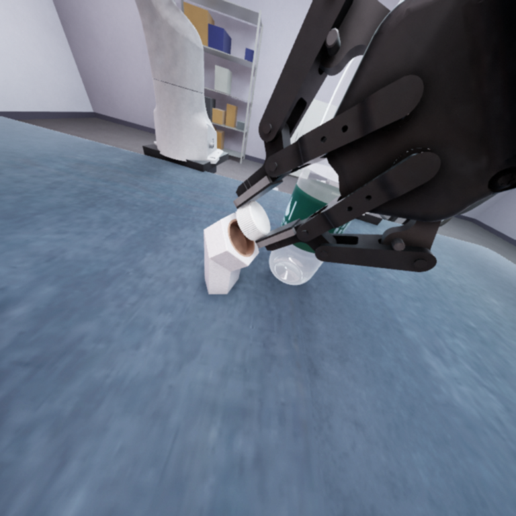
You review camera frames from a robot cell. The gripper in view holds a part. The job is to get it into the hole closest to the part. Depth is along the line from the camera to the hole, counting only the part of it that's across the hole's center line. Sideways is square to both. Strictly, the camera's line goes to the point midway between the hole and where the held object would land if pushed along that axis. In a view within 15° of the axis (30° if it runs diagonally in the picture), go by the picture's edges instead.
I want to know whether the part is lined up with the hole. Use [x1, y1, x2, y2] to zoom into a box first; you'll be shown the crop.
[200, 170, 300, 270]
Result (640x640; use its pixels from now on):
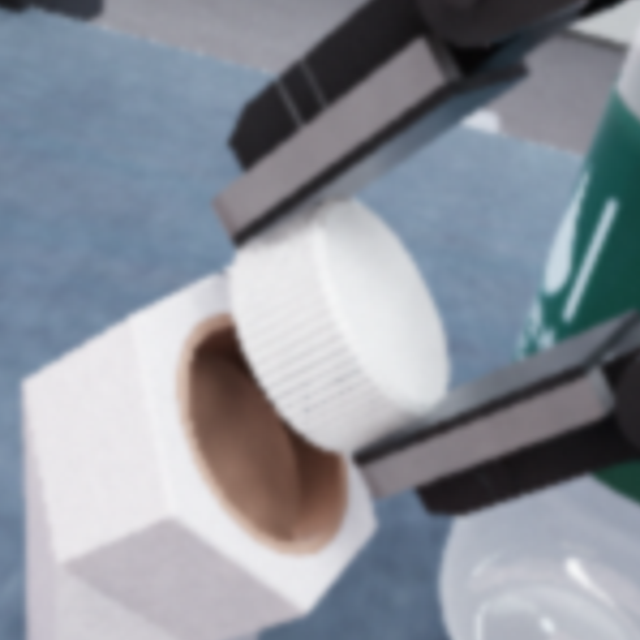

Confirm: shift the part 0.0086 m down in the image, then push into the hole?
No. Tilt the part's tail end 3° towards the camera, pivoting on its leading end. Then make that move, and guide it straight in.

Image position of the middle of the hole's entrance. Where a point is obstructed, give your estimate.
[270, 434]

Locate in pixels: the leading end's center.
[306, 347]

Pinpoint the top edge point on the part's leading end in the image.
[254, 241]

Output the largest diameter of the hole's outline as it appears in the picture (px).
231

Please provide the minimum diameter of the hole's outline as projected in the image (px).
130

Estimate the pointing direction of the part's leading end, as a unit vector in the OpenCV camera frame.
[-0.81, 0.31, 0.49]

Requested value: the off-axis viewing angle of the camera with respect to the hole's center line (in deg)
55

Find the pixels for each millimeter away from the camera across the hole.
3.9

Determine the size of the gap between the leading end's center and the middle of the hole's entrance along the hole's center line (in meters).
0.0118

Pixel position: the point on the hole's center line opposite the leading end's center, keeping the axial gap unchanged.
[334, 404]

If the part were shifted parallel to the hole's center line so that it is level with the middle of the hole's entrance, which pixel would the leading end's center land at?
[243, 379]

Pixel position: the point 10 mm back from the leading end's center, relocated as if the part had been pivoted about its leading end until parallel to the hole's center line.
[365, 317]
